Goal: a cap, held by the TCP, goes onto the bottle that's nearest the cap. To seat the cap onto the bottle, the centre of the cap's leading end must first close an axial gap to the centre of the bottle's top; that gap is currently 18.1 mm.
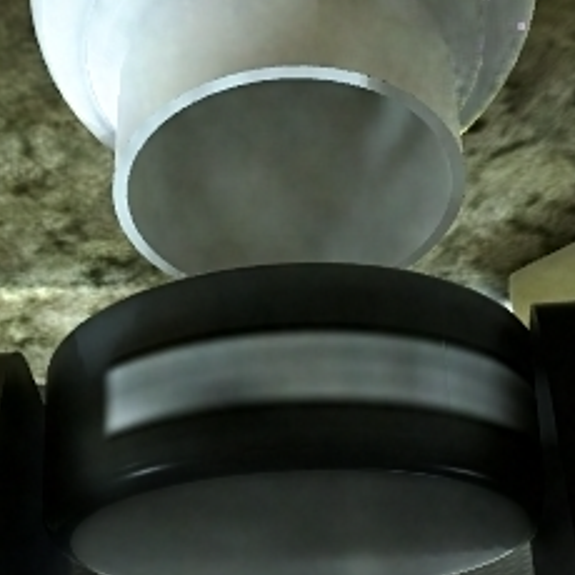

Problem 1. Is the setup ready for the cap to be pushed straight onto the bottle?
No. Tilt the cap's rear end 7.2 deg toward the viewer, pivoting on its leading end. Move the cap 1.6 mm toward the viewer. Then slide it straight on.

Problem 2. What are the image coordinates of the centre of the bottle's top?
(288, 200)

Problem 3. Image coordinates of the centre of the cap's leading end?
(288, 380)

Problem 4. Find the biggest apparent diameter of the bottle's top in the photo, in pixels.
351

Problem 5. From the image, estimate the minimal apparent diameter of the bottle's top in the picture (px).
236

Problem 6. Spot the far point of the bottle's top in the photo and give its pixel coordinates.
(291, 303)

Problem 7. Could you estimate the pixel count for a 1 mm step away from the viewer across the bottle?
7.3

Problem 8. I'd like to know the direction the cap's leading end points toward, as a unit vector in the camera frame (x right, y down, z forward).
[-0.02, -0.93, 0.36]

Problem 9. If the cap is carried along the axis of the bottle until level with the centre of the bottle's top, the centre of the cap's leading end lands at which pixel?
(283, 212)
